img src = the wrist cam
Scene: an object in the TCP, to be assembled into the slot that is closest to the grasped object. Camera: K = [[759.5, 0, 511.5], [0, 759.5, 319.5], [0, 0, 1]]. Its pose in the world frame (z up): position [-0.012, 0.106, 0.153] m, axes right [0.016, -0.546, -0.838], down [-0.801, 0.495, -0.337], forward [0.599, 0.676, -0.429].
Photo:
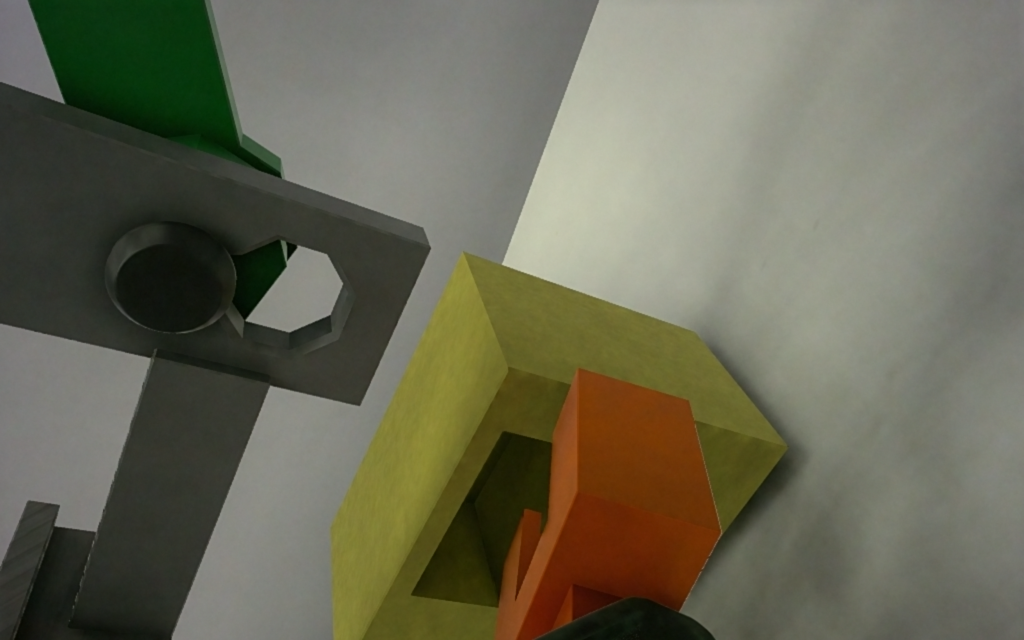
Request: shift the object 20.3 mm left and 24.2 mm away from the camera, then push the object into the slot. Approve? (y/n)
No. Swing the object's tail end 15.1° right and 10.9° away from the camera, pivoting on its leading end. Roll it 9.8° clockwise, as seen from its tail end. Then make that move, and push it straight in.
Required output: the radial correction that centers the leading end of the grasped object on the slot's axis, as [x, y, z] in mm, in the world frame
[-13.6, 28.4, -3.3]
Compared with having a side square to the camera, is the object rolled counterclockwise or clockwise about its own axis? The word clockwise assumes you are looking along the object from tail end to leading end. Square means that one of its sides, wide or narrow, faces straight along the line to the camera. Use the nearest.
clockwise
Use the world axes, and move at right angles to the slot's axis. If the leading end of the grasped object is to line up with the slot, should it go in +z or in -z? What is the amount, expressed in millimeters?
-z, 3.3 mm
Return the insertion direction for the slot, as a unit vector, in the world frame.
[0.90, 0.43, 0.00]
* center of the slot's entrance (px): x=501, y=526
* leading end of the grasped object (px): x=590, y=486
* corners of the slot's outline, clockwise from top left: x=503, y=430, x=598, y=454, x=500, y=608, x=410, y=595
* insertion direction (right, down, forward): [-0.22, -0.51, 0.83]
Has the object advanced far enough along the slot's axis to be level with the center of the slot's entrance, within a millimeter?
no
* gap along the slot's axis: 20.4 mm
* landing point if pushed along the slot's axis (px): x=561, y=420
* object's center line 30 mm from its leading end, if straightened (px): x=649, y=617
